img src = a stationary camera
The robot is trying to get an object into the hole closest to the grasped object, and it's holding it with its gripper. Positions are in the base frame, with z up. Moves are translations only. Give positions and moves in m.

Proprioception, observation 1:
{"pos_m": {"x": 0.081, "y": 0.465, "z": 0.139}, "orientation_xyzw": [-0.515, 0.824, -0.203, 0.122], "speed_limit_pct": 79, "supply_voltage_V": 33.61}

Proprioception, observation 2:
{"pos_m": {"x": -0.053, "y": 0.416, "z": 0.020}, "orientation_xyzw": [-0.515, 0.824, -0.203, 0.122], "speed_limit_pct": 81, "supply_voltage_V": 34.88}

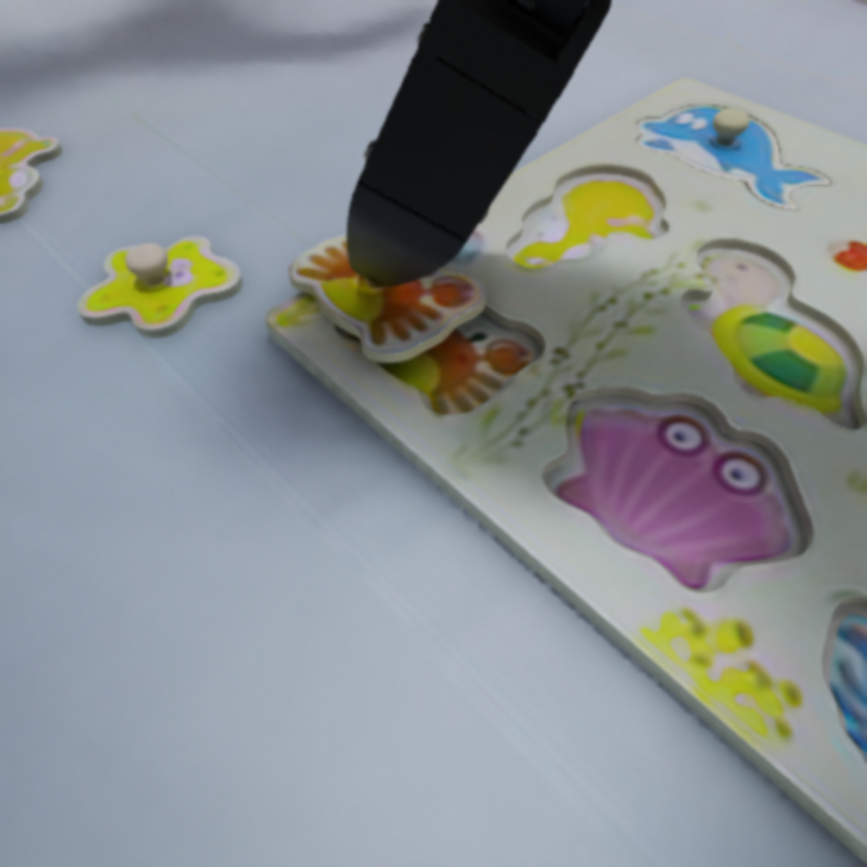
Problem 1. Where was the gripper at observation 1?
{"x": 0.081, "y": 0.465, "z": 0.139}
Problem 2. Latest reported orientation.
[-0.515, 0.824, -0.203, 0.122]
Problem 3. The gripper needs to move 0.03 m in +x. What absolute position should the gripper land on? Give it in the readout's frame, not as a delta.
{"x": -0.023, "y": 0.416, "z": 0.020}
